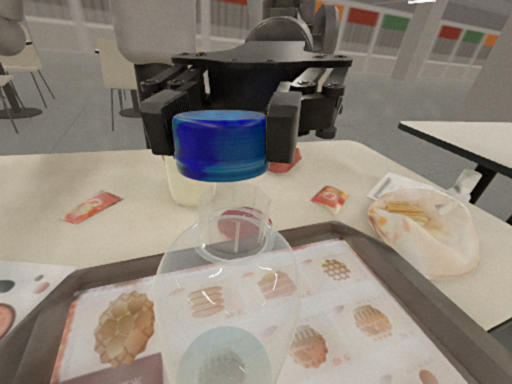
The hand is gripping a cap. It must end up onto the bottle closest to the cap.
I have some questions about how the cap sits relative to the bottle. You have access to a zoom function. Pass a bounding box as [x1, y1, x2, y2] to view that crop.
[150, 70, 310, 230]
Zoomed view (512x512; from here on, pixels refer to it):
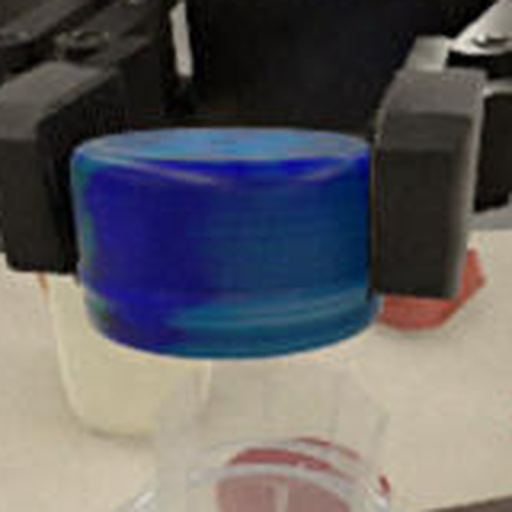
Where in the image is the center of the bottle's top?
(274, 414)
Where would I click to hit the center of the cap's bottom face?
(237, 307)
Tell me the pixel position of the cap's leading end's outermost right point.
(381, 305)
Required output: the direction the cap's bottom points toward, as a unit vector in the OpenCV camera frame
[-0.01, 0.91, 0.42]
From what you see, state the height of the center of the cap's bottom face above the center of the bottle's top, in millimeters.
11
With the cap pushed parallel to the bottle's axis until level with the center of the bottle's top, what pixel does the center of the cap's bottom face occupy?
(235, 389)
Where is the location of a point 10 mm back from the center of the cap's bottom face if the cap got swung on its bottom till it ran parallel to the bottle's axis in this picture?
(240, 218)
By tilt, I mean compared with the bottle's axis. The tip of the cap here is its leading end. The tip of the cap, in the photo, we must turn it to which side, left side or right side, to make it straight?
left
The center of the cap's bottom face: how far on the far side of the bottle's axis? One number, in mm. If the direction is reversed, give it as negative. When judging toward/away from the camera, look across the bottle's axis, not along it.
5
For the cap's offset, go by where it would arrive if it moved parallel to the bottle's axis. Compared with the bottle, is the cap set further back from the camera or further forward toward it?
Further back
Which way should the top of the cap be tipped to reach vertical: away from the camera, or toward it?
toward
